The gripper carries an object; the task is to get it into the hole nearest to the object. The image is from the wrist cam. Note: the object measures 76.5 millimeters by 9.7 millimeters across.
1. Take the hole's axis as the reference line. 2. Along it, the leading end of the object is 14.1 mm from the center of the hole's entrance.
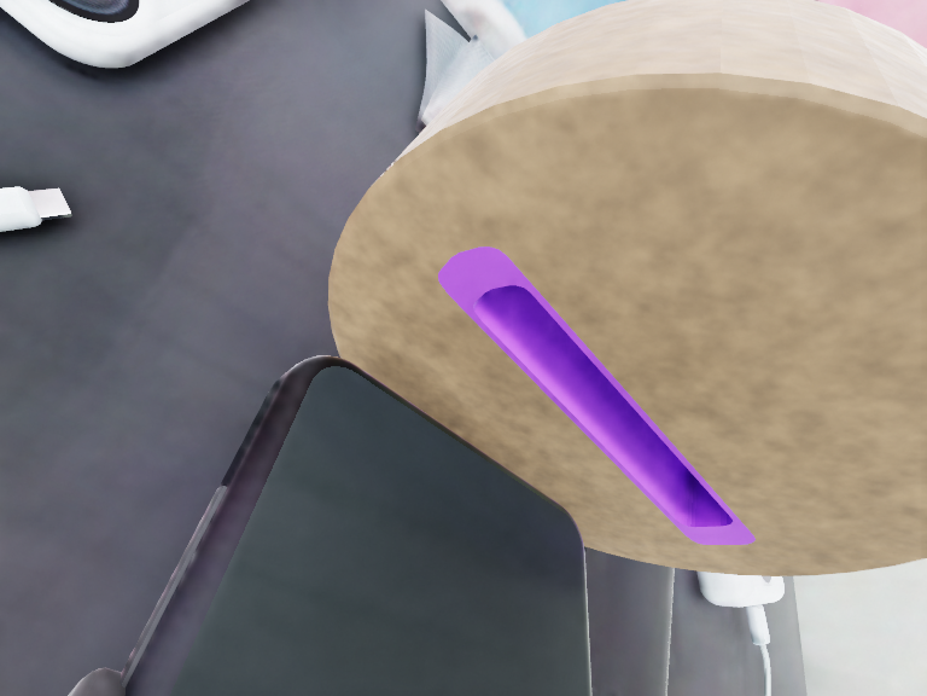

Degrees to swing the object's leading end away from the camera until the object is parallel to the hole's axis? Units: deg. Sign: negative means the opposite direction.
-3
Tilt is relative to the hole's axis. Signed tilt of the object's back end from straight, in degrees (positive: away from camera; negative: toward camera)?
-3°
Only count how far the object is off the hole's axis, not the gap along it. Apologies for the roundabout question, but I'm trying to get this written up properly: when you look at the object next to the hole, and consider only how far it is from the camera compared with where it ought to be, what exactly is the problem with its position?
It's too far from the camera
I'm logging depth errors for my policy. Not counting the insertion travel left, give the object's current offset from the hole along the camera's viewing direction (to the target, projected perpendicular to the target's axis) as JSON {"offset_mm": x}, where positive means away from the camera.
{"offset_mm": 3.5}
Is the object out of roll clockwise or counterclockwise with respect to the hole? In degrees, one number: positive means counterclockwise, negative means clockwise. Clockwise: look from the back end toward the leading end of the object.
0
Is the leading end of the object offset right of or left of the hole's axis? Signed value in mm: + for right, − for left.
-28.6
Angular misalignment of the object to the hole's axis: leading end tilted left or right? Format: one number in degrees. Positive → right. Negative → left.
-13
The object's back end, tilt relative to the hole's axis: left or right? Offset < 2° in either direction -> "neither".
right
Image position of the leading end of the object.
(458, 446)
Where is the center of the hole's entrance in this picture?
(615, 426)
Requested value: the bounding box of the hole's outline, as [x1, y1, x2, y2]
[480, 285, 727, 526]
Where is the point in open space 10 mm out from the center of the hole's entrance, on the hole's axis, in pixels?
(607, 468)
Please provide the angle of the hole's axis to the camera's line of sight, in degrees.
55°
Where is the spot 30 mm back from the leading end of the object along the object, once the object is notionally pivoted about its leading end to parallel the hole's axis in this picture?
(394, 600)
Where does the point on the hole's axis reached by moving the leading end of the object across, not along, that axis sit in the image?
(604, 487)
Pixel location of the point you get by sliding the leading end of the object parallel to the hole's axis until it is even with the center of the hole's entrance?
(481, 393)
